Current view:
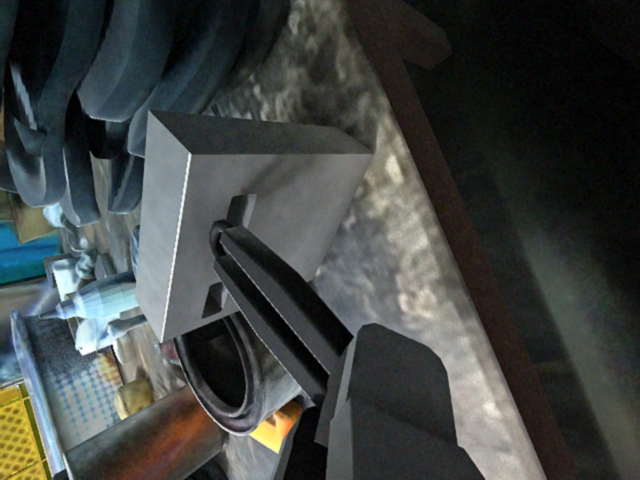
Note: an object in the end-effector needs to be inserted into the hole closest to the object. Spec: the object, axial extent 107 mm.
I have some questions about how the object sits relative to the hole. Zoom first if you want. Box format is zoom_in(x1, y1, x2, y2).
zoom_in(100, 140, 390, 430)
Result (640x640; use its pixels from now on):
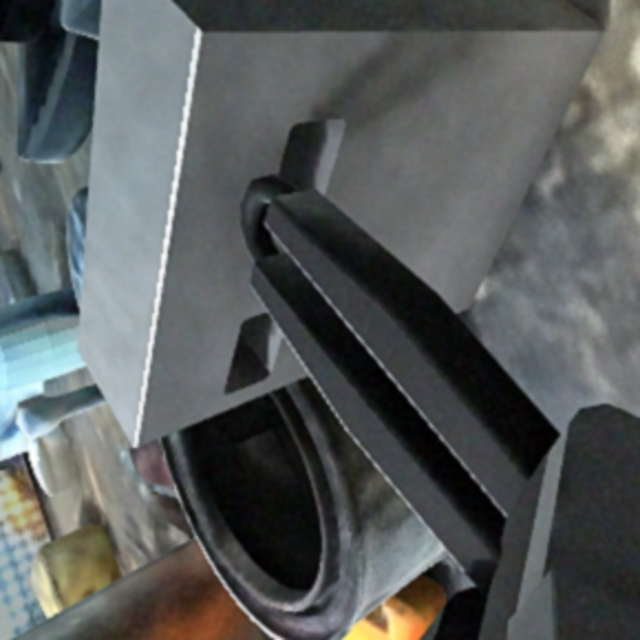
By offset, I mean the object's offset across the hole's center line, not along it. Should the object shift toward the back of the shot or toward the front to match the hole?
Toward the back
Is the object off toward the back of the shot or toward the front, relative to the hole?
Toward the front
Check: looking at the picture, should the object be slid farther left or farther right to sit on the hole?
Farther right
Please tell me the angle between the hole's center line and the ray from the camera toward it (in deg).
51 deg
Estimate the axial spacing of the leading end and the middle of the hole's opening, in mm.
2.2 mm
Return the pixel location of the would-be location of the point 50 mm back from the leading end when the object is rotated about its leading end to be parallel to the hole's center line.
[470, 457]
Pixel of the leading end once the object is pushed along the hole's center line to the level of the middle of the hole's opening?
[239, 186]
